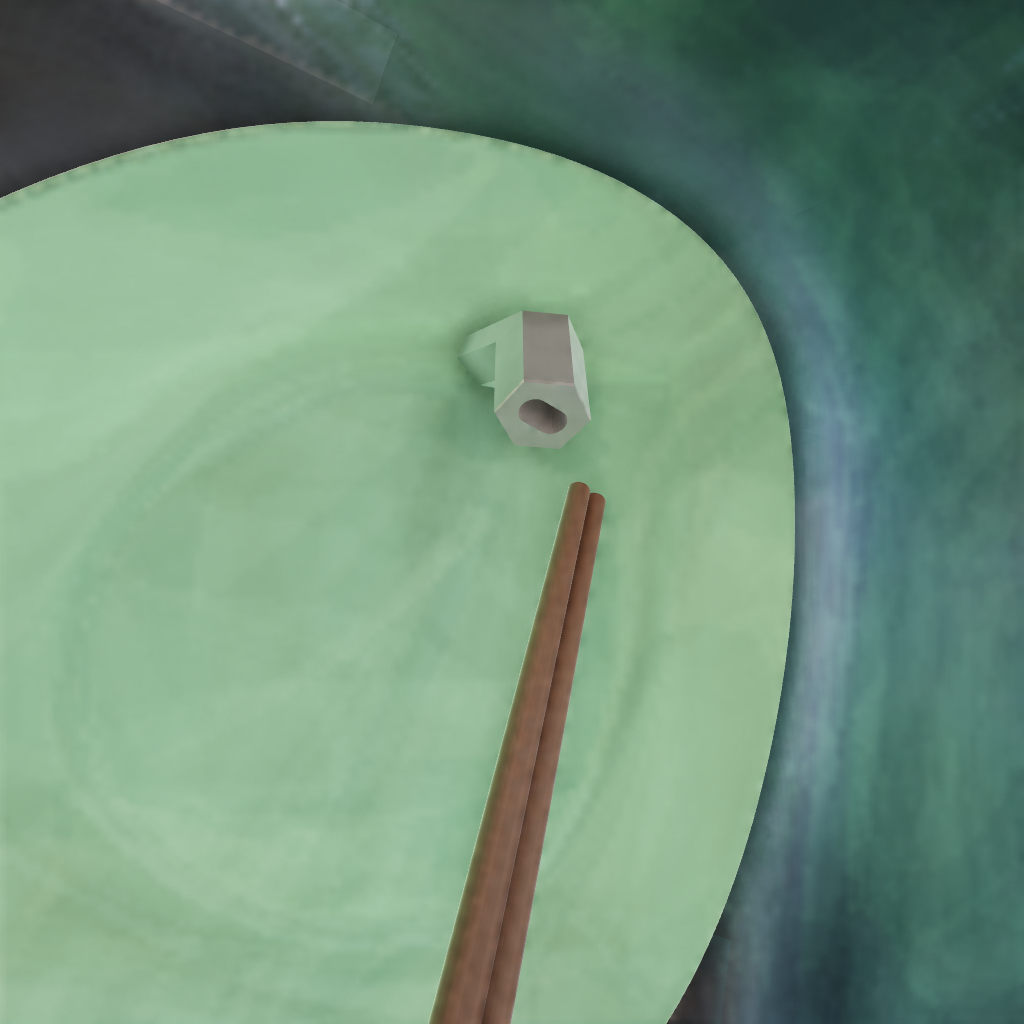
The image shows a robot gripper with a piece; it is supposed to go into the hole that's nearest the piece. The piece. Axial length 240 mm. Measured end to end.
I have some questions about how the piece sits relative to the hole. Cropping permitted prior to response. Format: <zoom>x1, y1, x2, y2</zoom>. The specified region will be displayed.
<zoom>400, 370, 700, 670</zoom>
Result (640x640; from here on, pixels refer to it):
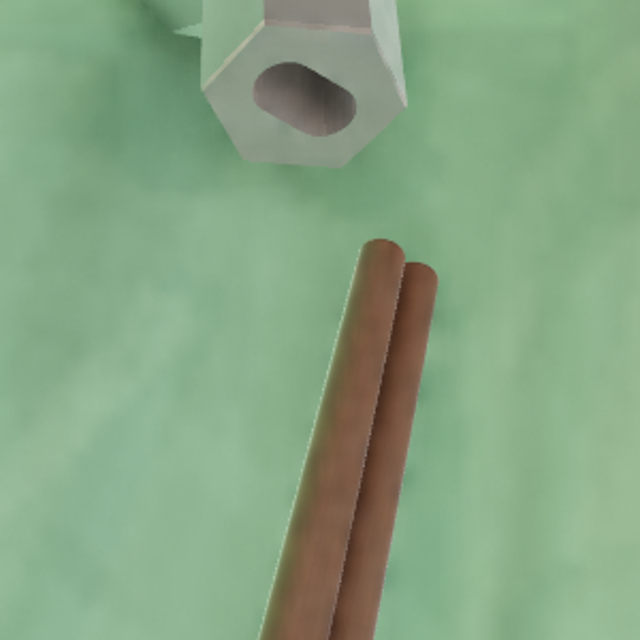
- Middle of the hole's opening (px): (304, 100)
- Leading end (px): (400, 262)
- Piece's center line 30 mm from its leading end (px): (332, 567)
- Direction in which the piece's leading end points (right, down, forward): [0.23, -0.76, 0.60]
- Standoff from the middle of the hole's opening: 15.5 mm
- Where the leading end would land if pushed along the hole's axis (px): (388, 139)
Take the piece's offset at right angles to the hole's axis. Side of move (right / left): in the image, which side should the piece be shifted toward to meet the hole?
Left
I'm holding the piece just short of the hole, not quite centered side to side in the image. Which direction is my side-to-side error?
Rightward.
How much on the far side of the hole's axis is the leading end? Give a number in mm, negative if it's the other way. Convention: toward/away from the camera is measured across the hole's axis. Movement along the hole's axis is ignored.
5.6
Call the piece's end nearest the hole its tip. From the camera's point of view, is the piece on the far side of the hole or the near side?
The far side
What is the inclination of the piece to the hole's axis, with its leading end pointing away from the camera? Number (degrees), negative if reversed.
-1
